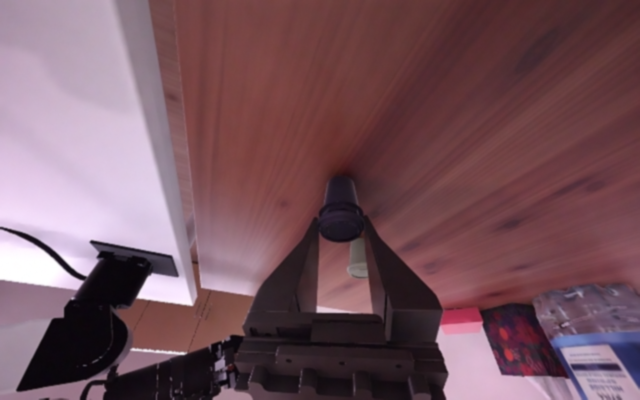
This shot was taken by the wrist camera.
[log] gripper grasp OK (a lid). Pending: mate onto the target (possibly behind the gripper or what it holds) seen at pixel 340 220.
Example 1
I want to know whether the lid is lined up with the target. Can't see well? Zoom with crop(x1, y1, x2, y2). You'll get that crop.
crop(300, 180, 400, 280)
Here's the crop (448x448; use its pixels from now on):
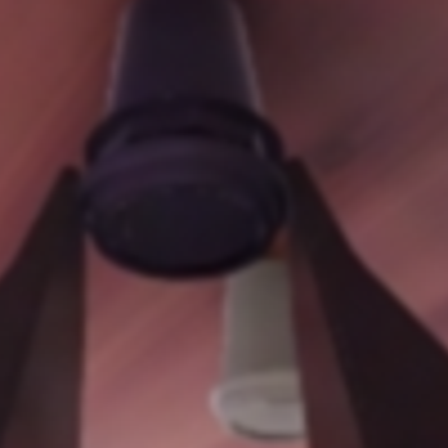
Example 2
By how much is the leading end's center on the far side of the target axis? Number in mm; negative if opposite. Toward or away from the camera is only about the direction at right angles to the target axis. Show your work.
Leading end at [181, 199], target at [182, 179]
Gap along the axis ≈ 5.7 mm
Pushed straight on, it lands at [181, 171]
Its miss has a component of 7.3 px toward the camera
Scale that way ≈ 3.27 px/mm
Offset = 7.3 / 3.27 = 2.2 mm
Final answer: -2.2
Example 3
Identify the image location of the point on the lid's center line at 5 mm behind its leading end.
[182, 224]
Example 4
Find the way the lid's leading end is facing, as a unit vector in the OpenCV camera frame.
[0.05, -0.76, 0.65]
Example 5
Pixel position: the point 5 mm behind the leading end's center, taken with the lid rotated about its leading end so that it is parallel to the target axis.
[182, 224]
